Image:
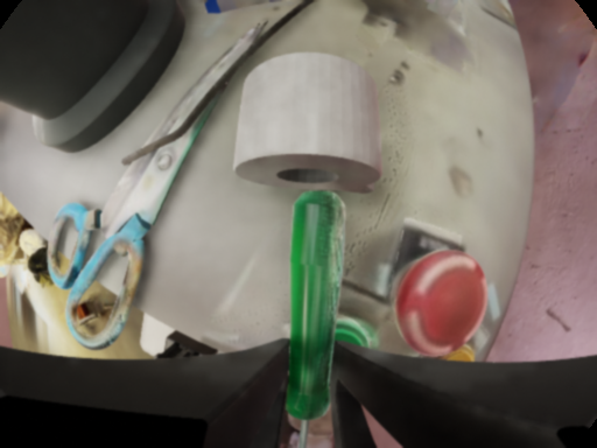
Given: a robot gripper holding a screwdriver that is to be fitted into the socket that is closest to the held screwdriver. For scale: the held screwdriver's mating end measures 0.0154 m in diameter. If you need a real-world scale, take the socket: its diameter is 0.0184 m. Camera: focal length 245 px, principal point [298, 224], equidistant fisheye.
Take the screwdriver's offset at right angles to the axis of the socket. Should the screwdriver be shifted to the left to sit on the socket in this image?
Yes
